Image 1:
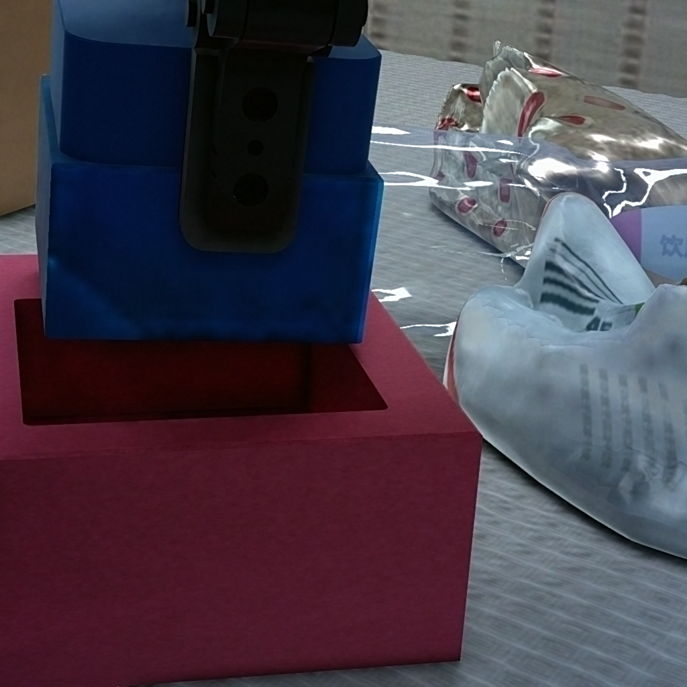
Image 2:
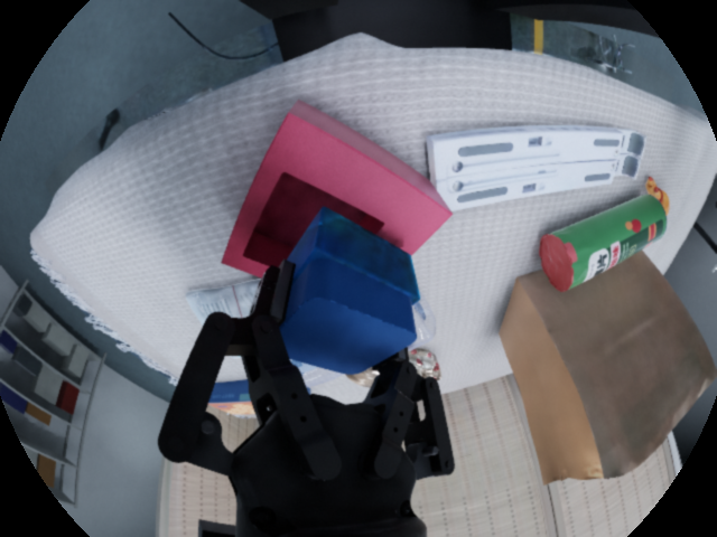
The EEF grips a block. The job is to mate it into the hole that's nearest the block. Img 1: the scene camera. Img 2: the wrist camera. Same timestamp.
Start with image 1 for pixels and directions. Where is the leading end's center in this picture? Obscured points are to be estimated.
[188, 278]
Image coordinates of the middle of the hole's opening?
[187, 350]
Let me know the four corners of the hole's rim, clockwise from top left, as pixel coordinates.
[13, 299], [313, 291], [390, 409], [23, 426]
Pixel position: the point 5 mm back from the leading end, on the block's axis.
[190, 257]
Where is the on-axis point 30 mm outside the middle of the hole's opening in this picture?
[190, 209]
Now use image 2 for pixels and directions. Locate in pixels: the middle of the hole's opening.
[309, 239]
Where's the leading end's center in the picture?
[341, 265]
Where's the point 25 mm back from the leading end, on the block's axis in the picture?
[340, 295]
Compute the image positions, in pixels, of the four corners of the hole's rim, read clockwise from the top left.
[282, 171], [385, 223], [329, 288], [242, 256]
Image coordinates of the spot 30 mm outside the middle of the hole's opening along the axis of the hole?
[307, 274]
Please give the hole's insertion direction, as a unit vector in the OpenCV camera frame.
[-0.10, -0.70, 0.70]
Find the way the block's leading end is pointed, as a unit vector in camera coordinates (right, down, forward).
[-0.01, -0.71, 0.71]
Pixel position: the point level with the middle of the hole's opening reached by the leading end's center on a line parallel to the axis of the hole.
[340, 258]
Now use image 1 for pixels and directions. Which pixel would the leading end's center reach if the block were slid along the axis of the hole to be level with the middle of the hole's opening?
[188, 307]
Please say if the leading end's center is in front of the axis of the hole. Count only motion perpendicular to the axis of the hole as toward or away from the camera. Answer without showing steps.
no
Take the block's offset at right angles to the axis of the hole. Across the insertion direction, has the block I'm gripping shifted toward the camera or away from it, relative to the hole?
It has shifted away from the camera.
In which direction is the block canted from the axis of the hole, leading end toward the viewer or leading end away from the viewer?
away
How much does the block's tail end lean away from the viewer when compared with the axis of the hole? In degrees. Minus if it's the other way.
-4
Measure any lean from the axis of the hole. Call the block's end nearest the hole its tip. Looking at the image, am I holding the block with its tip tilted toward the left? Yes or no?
Yes
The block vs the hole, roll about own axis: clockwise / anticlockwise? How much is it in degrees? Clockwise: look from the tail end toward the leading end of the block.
0 deg
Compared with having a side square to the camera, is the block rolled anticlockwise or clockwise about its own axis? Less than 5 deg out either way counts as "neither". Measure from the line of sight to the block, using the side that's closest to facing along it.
anticlockwise
